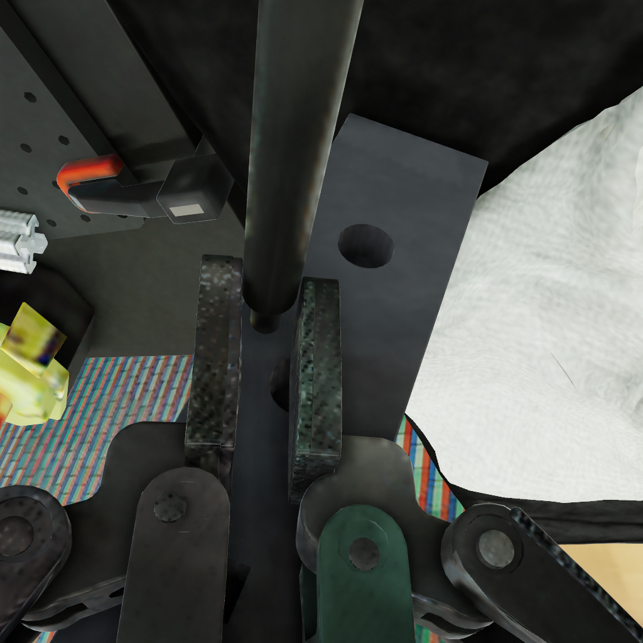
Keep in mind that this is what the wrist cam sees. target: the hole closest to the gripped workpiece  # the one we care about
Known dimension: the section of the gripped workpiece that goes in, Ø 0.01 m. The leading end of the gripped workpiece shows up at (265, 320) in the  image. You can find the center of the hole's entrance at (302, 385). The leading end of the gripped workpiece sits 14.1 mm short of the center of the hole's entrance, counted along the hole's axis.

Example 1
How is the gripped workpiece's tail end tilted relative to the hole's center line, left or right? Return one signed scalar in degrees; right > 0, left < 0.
1.5
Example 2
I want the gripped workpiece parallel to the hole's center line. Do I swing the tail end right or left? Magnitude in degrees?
left, 1.5°
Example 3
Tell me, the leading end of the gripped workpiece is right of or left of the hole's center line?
left
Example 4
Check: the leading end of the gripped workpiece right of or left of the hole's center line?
left
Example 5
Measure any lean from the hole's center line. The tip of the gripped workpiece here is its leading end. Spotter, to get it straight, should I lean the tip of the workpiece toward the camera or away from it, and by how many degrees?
Toward the camera, 8.7°
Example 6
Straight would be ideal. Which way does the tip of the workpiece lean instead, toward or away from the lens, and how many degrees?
Away from the lens, 8.7°
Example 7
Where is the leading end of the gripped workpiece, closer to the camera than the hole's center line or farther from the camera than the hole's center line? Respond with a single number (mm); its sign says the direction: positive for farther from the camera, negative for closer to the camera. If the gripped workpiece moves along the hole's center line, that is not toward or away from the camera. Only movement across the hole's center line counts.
5.4
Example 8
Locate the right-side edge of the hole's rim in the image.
(336, 390)
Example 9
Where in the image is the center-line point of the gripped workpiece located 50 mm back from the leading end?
(289, 158)
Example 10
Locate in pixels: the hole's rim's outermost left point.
(269, 380)
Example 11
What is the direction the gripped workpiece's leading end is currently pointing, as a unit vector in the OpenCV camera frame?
[-0.14, 0.42, 0.90]
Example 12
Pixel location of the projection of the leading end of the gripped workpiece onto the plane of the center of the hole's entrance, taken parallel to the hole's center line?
(261, 356)
